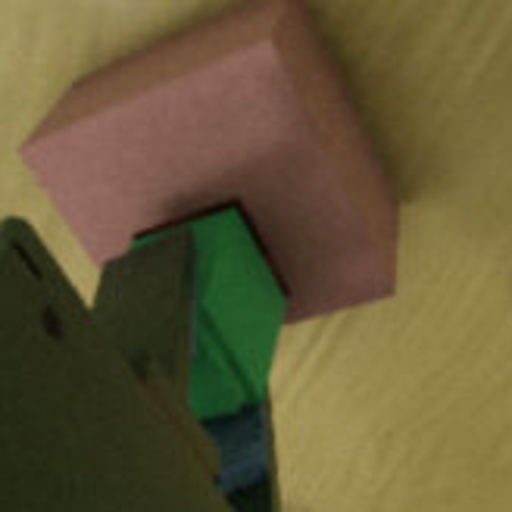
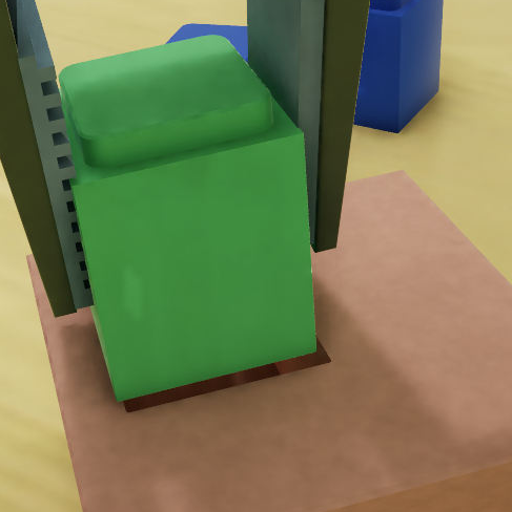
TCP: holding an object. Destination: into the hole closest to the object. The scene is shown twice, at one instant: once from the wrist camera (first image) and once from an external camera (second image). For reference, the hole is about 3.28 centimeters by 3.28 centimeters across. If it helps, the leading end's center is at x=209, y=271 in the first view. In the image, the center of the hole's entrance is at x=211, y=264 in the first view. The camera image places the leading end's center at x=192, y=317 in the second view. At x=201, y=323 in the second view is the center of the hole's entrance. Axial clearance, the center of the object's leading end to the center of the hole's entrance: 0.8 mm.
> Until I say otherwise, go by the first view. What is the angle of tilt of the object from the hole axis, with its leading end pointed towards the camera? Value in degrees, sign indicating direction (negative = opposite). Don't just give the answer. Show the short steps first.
If it were straight, the object would be seen about 38° from end-on
It's seen about 39° from end-on
Its tail end leans 39 - 38 = 1° away from the camera, so its leading end points towards the camera
So: 1

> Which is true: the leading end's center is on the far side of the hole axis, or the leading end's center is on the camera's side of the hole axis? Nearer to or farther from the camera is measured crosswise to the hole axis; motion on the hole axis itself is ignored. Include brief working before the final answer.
The first view: leading end at x=209, y=271, hole at x=211, y=264
The second view: leading end at x=192, y=317, hole at x=201, y=323
Let g be the gap along the axis, d the offset away from the first view's camera, and s the offset to the right in the first view
s ≈ 0.0 mm
In the first view it looks 1.8 mm out along the axis: 0.61 g + 0.79 d = 1.8
In the second view it looks -1.4 mm across the axis (right is positive): -0.85 d - 0.53 s = -1.4
Solving: g = 0.8 mm, d = 1.6 mm
So: far side
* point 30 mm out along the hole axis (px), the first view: x=186, y=335
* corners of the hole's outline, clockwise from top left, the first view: x=131, y=234, x=237, y=196, x=292, y=295, x=188, y=324
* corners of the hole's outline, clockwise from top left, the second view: x=88, y=289, x=264, y=248, x=332, y=362, x=126, y=413
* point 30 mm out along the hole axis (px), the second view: x=184, y=168
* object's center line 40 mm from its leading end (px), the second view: x=161, y=101
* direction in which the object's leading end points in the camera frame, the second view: [0.14, 0.83, 0.54]
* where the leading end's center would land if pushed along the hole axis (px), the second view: x=192, y=320
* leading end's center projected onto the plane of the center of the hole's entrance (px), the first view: x=210, y=269

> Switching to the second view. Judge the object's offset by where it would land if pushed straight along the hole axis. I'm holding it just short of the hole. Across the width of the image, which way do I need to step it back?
To the right.

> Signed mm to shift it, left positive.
-1.4 mm

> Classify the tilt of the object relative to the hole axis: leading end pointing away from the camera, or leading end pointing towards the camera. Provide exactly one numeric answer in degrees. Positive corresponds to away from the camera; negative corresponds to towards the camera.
-1

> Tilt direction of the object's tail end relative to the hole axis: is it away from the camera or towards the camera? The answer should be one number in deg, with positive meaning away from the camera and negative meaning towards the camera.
1
